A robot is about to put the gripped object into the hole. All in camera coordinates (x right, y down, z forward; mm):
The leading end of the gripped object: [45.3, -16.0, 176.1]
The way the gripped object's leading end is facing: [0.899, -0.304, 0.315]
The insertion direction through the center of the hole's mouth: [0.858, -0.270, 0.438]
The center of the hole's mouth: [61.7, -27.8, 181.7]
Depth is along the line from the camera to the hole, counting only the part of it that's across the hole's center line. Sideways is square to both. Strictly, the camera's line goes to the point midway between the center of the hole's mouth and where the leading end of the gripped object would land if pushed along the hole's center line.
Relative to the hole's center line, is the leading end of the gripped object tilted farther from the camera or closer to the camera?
Closer
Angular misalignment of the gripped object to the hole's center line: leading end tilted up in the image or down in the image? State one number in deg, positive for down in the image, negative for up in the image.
-1
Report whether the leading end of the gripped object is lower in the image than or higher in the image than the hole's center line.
Lower
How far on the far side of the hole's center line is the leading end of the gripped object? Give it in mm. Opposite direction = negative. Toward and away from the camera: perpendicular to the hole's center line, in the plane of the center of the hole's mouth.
+3.2
